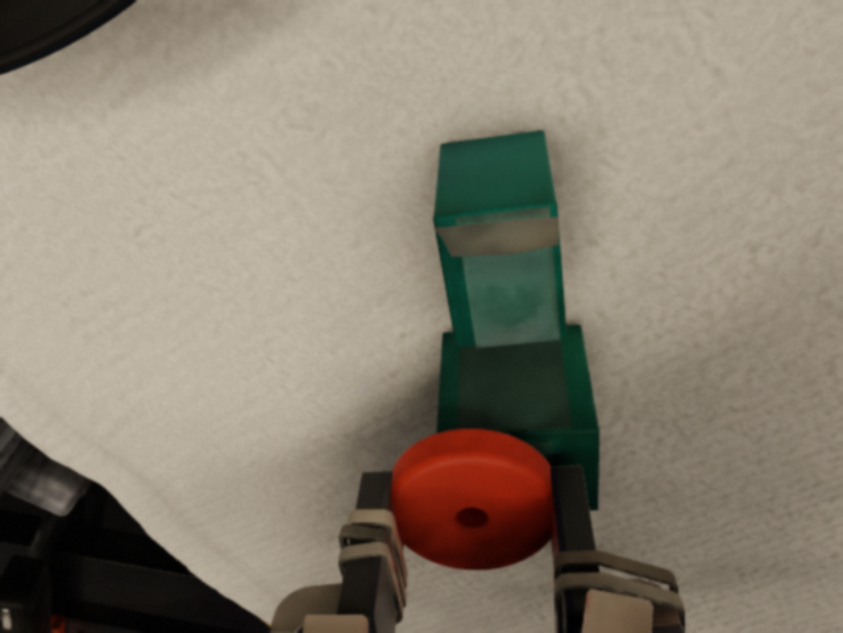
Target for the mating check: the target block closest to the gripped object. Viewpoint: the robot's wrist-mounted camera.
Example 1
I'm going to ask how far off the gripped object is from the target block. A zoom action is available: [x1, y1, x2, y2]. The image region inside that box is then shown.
[210, 210, 630, 630]
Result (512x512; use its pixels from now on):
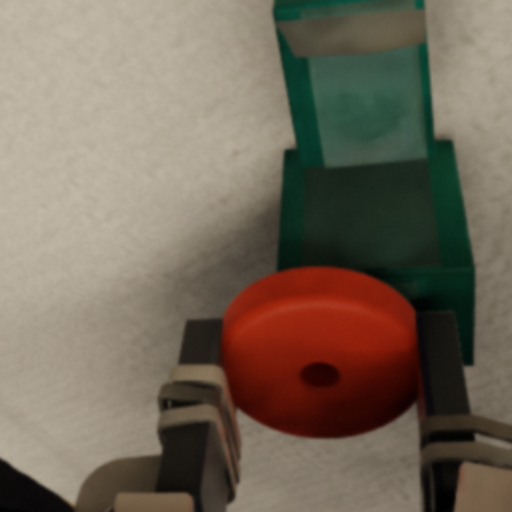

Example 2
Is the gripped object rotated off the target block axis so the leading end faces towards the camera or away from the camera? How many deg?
0 degrees

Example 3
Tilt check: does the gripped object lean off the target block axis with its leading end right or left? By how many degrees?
Right, 1 degree

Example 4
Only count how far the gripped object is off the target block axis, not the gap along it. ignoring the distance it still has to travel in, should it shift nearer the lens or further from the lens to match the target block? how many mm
further from the lens, 3.2 mm

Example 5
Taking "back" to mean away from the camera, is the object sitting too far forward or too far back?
too far forward
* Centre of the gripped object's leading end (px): (321, 335)
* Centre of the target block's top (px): (377, 328)
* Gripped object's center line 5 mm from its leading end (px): (320, 357)
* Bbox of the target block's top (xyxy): [276, 272, 474, 378]
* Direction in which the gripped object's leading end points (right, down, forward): [0.07, -0.58, 0.81]
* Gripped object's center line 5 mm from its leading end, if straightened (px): (320, 357)
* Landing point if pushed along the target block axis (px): (321, 316)
